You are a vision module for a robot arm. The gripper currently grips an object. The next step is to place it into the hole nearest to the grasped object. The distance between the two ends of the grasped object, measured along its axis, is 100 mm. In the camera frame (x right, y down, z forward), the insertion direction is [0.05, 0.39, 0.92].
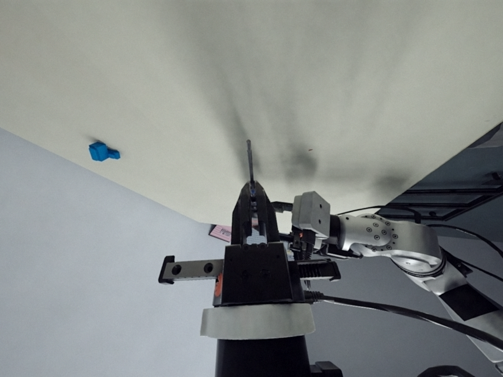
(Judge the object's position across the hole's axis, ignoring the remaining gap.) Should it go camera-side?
Yes.
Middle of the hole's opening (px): (253, 198)
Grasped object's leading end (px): (253, 194)
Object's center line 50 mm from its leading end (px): (251, 176)
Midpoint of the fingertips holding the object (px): (252, 181)
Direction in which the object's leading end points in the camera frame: [0.04, 0.39, 0.92]
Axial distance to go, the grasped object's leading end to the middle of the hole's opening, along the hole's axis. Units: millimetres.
Unclear from this far: about 0 to 10 mm. A closer look would settle it.
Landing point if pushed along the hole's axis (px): (253, 195)
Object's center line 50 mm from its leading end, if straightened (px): (251, 176)
